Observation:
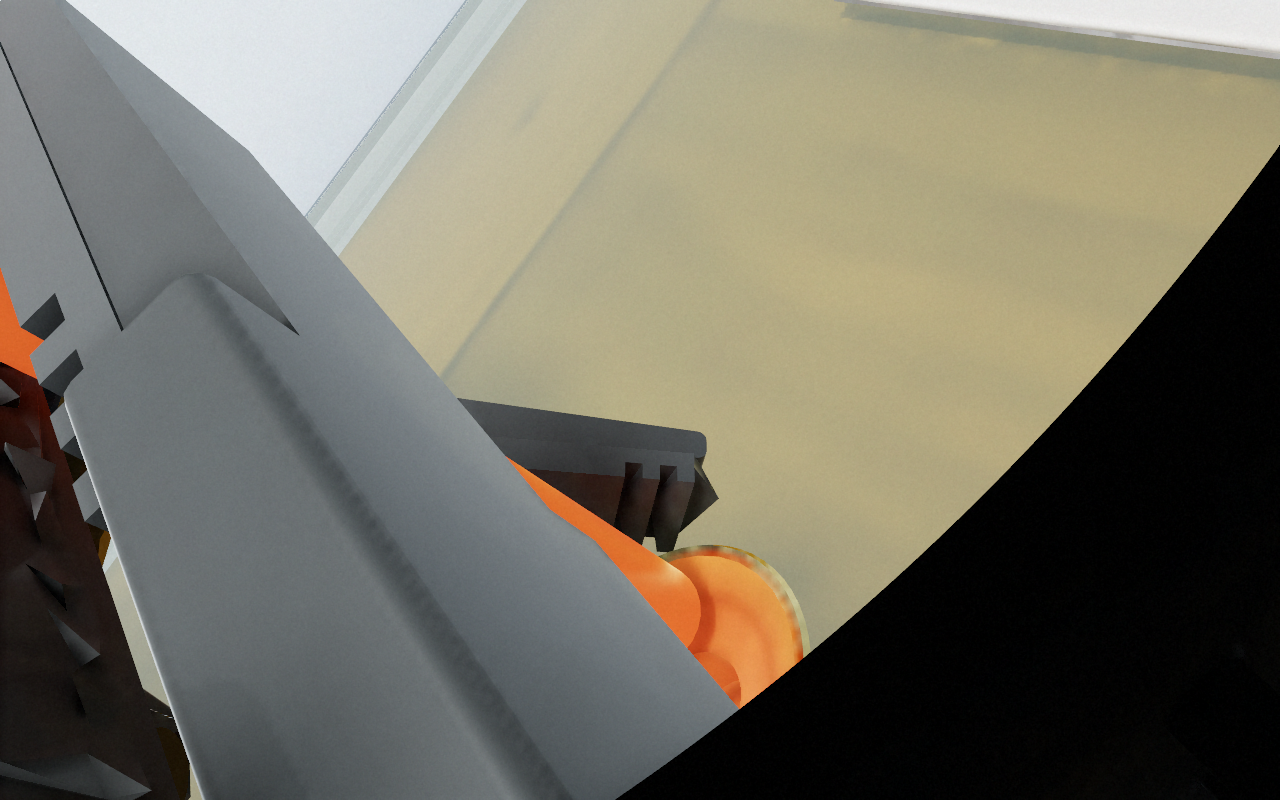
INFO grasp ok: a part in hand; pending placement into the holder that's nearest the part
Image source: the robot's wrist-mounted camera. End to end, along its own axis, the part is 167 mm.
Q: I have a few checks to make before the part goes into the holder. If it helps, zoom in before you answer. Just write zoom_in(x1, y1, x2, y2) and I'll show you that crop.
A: zoom_in(370, 140, 1030, 800)
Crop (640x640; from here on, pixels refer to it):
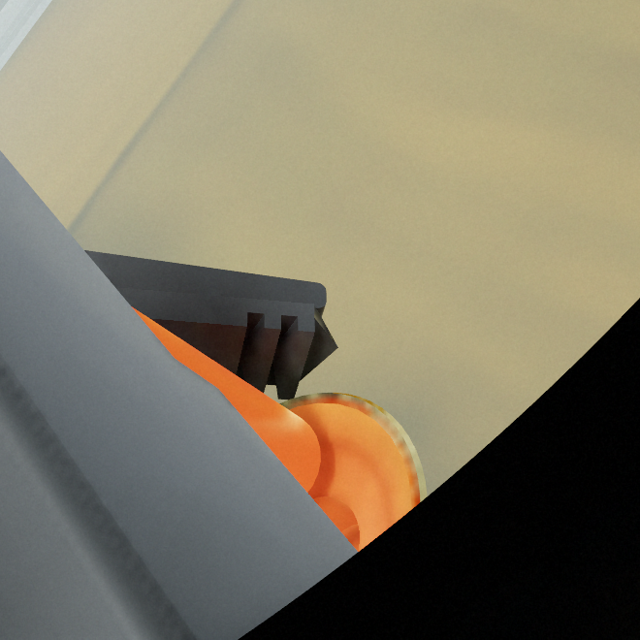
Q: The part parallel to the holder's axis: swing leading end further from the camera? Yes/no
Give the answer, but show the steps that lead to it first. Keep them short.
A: If it were straight, the part would be seen about 44° from end-on
It's seen about 28° from end-on
Its back end leans 44 - 28 = 16° nearer to the camera, so its leading end points further from the camera
So: No
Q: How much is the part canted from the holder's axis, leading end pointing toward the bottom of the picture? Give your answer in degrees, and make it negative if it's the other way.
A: -1
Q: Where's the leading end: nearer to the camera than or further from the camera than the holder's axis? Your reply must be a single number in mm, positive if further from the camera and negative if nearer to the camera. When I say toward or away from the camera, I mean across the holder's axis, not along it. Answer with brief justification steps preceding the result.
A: Leading end at (277, 463), holder at (289, 533)
Gap along the axis ≈ 1.9 mm
Pushed straight in, it lands at (287, 469)
Its miss has a component of 32.4 px further from the camera
Scale that way ≈ 6.41 px/mm
Offset = 32.4 / 6.41 = 5.1 mm
So: 5.1
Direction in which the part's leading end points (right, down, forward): [0.43, 0.38, 0.82]
